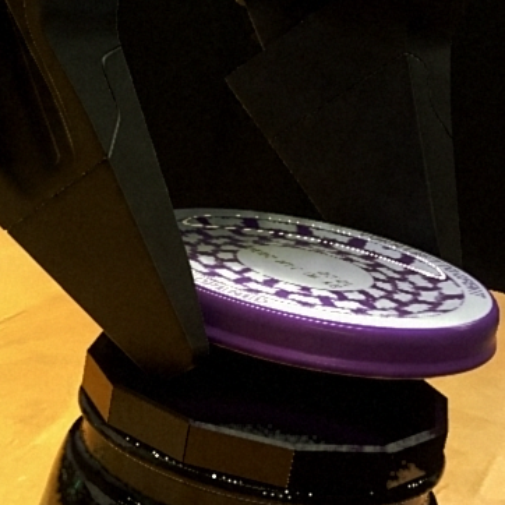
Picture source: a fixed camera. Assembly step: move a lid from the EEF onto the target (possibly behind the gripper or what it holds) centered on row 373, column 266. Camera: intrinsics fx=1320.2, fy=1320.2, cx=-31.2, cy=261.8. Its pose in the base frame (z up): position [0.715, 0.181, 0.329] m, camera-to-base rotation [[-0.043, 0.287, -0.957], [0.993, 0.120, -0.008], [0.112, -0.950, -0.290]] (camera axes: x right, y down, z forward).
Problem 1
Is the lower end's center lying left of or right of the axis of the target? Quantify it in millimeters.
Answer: Right, 2.7 mm
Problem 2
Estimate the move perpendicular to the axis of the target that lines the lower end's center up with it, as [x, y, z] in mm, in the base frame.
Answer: [14.9, -6.4, 0.0]
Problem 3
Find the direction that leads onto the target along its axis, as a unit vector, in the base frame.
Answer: [0.00, 0.00, -1.00]
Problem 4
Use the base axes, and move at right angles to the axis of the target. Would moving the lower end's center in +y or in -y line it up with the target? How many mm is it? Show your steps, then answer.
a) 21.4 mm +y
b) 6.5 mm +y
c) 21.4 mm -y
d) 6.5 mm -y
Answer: Move right ≈ -2.7 mm, along [0.24, 0.97, 0.00]
Move away from the camera ≈ -16.0 mm, along [-0.97, 0.24, 0.00]
y: -2.7 × 0.97 + -16.0 × 0.24 = -6.5 mm
Answer: d
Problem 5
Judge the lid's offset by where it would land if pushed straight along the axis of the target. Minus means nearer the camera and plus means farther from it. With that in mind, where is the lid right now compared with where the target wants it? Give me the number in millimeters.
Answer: +16.0 mm
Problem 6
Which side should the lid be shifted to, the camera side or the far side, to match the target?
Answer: The camera side, 16.0 mm.
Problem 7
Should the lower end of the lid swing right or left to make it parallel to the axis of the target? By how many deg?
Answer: Right, 1 degree
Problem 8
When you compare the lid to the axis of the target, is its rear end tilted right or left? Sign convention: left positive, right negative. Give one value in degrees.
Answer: -1
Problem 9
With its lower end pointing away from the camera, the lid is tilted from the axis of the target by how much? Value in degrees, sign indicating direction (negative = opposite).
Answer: 0
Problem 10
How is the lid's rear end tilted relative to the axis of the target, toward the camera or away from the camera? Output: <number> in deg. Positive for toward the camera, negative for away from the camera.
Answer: 0
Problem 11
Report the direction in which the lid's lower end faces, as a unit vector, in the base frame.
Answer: [-0.01, -0.02, -1.00]
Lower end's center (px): [296, 302]
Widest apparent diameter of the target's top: 369 px
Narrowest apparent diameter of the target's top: 121 px
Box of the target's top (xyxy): [89, 312, 450, 451]
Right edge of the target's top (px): [454, 411]
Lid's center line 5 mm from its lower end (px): [302, 276]
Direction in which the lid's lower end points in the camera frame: [-0.13, 0.94, 0.30]
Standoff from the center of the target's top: 8.4 mm
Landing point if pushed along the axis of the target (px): [287, 347]
